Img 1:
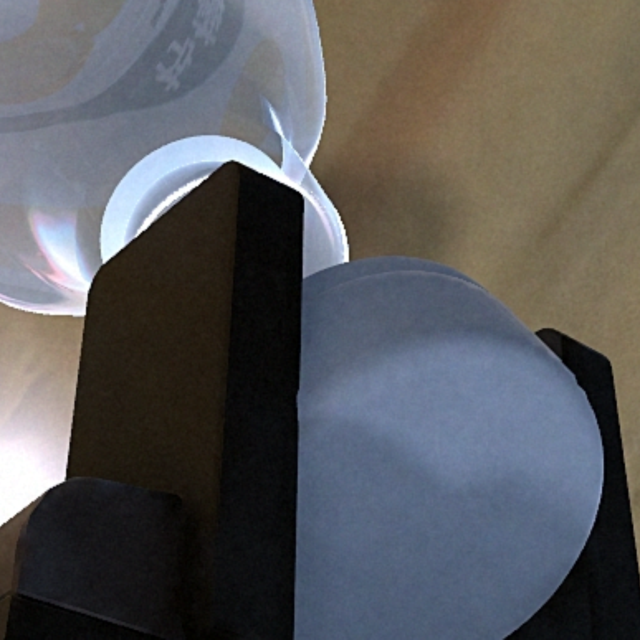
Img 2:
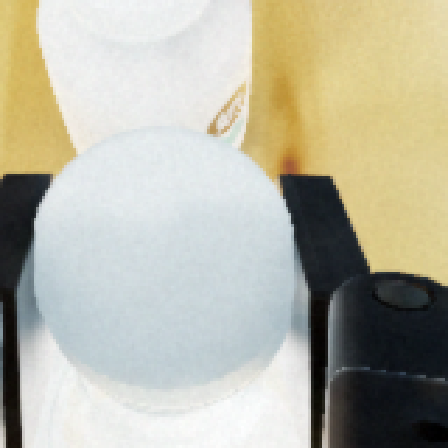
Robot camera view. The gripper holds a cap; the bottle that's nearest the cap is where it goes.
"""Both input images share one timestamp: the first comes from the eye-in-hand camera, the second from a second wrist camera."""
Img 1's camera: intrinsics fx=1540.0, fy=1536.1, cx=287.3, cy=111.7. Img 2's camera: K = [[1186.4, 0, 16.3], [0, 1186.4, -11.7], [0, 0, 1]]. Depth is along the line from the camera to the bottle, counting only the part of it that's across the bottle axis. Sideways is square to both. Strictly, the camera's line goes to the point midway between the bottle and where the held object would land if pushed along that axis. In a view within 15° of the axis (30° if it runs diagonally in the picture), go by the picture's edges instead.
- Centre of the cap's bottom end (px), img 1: (362, 421)
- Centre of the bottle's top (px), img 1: (233, 276)
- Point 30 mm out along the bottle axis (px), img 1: (341, 425)
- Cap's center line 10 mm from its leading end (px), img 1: (410, 483)
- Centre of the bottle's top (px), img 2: (159, 331)
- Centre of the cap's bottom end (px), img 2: (167, 281)
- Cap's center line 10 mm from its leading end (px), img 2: (162, 259)
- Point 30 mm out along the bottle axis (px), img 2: (147, 285)
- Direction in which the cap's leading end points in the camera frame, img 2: [0.16, 0.45, 0.88]
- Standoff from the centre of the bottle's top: 29.0 mm
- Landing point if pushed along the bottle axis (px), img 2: (175, 326)
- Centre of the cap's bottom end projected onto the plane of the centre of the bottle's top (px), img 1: (255, 279)

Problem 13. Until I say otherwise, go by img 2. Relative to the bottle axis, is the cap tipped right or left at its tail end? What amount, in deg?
0°

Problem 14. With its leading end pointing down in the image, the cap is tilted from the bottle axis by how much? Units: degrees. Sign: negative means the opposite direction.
1

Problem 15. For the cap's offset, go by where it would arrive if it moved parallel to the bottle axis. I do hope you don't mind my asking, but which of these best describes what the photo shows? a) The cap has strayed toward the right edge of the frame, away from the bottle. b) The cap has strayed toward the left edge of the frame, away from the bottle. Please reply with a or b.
a

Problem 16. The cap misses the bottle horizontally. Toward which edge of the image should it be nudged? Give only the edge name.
left

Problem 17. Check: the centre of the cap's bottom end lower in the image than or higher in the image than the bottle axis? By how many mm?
0.6 mm higher

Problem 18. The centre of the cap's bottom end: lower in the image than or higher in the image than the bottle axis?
Higher
